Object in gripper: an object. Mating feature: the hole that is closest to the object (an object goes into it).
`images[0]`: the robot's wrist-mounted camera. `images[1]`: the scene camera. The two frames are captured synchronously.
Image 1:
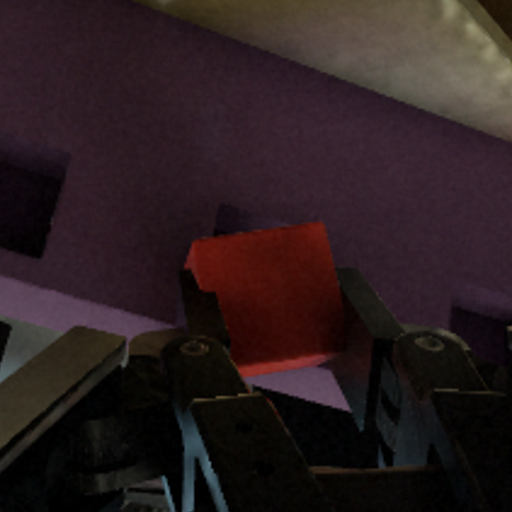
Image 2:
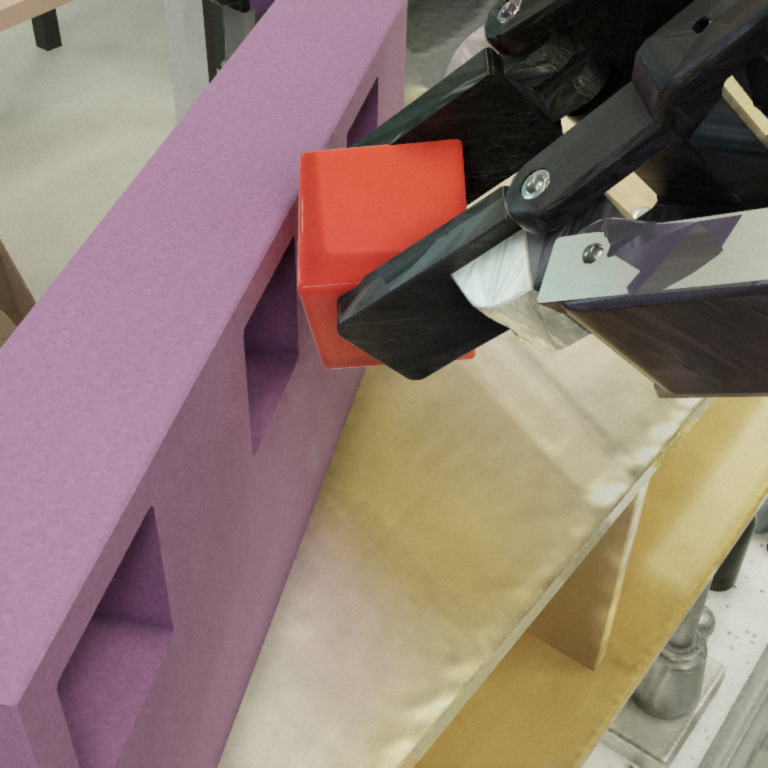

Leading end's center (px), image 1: (249, 318)
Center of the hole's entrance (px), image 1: (264, 269)
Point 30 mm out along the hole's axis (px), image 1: (316, 228)
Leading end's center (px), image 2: (310, 263)
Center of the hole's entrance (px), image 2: (273, 345)
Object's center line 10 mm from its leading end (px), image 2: (364, 259)
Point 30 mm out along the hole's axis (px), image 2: (426, 370)
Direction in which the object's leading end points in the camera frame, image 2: [-0.99, 0.07, 0.08]
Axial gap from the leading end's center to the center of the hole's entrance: 6.6 mm
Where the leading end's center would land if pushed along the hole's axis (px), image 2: (276, 258)
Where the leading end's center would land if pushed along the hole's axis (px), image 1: (239, 324)

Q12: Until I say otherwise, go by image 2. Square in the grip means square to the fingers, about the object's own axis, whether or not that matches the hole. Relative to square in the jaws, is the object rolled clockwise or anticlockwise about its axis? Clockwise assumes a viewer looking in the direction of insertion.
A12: Anticlockwise

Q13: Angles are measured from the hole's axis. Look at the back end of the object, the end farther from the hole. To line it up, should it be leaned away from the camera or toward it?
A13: Toward it

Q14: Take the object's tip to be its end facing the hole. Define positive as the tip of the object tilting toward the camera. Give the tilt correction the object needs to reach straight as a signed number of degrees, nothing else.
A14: -4.5

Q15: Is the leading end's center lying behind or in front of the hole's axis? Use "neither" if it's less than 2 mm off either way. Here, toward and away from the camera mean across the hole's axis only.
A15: In front

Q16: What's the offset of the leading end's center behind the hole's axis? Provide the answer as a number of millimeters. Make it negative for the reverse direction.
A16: -7.1

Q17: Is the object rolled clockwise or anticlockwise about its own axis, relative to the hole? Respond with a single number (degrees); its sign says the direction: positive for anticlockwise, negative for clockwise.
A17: 22.5

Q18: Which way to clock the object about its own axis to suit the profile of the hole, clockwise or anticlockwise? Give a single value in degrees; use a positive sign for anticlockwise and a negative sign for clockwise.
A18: -22.5

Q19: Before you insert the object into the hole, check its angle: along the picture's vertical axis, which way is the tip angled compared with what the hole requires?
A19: Down

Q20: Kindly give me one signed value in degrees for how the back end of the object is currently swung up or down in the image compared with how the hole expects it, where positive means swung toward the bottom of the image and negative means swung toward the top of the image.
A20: -12.9°
